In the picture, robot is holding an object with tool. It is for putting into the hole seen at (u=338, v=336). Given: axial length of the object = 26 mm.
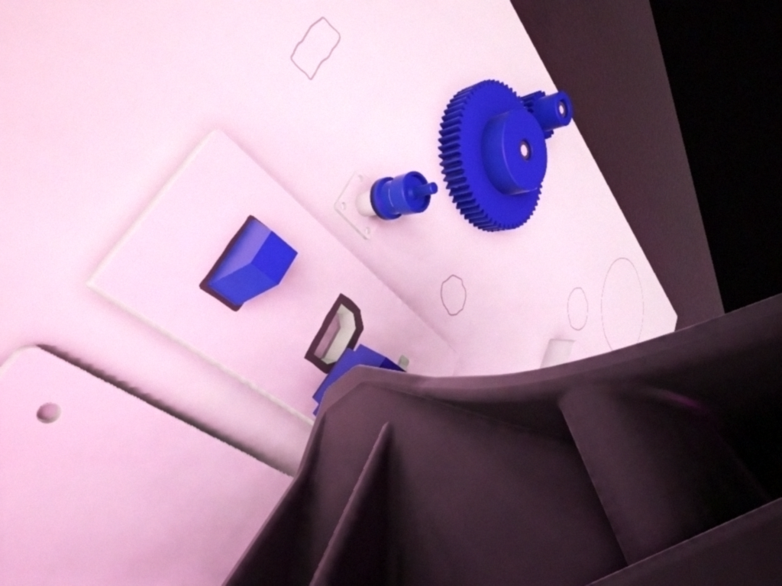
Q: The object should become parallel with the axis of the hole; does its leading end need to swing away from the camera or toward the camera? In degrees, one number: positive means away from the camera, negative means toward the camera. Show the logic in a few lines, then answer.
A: Leading end at [340, 378]
10 mm back along its center line: [353, 388]
If it were straight, that would be at [362, 383]
The difference has a component of 7.8 px toward the camera
At about 2.97 px/mm, that's 7.8 / 2.97 = 2.6 mm
Its rear end leans asin(2.6 / 10) = 15° that way, so its leading end points away from the camera
Answer: -15

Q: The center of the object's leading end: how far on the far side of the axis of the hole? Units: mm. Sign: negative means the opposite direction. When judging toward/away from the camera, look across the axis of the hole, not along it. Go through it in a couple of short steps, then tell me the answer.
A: Leading end at [340, 378], hole at [338, 336]
Gap along the axis ≈ 10.6 mm
Pushed straight in, it lands at [318, 374]
Its miss has a component of 14.1 px toward the camera
Scale that way ≈ 2.73 px/mm
Offset = 14.1 / 2.73 = 5.2 mm
Answer: -5.2

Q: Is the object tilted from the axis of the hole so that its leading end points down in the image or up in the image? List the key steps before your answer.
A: Leading end at [340, 378]
10 mm back along its center line: [353, 388]
If it were straight, that would be at [362, 383]
The difference has a component of 6.6 px down in the image
At about 3.9 px/mm, that's 6.6 / 3.9 = 1.7 mm
Its rear end leans asin(1.7 / 10) = 10° that way, so its leading end points up in the image
Answer: up

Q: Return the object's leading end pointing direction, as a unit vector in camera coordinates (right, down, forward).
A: [-0.43, -0.10, 0.90]

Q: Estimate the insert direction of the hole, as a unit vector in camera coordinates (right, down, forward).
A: [-0.67, 0.02, 0.74]

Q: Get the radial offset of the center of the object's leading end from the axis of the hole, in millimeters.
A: 13.2 mm
